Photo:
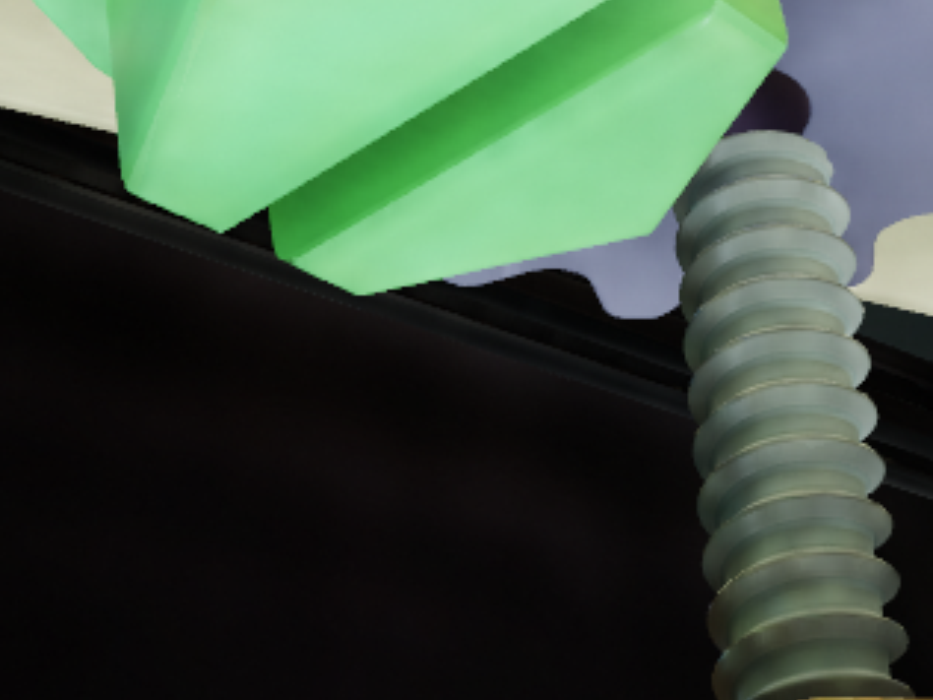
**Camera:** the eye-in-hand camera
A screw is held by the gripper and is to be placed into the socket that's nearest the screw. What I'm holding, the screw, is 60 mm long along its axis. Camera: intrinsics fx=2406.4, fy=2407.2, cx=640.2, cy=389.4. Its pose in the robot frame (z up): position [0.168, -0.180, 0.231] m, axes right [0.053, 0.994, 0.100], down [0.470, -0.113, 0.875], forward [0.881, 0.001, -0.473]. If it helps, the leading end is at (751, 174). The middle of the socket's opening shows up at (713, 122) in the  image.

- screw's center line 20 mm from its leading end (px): (778, 424)
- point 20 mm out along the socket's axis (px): (749, 375)
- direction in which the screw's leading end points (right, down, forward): [-0.06, -0.84, 0.54]
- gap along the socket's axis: 4.9 mm
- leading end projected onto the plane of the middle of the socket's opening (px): (742, 116)
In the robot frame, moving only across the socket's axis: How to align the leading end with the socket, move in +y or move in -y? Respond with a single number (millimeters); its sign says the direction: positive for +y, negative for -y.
-2.0
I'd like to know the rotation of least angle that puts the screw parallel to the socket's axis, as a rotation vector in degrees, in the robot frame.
[-2, 5, 0]
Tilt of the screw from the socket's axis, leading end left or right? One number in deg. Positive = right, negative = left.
2
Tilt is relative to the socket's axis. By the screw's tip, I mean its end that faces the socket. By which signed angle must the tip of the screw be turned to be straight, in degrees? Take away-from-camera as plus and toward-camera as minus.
-5°
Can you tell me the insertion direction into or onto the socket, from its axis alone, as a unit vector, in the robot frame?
[0.00, 0.00, -1.00]
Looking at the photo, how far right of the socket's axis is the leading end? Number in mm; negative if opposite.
2.0
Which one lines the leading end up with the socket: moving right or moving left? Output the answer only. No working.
left
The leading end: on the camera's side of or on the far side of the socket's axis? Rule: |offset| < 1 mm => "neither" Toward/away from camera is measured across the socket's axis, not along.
neither
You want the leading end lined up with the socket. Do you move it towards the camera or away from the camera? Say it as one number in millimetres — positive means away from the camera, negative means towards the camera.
0.2
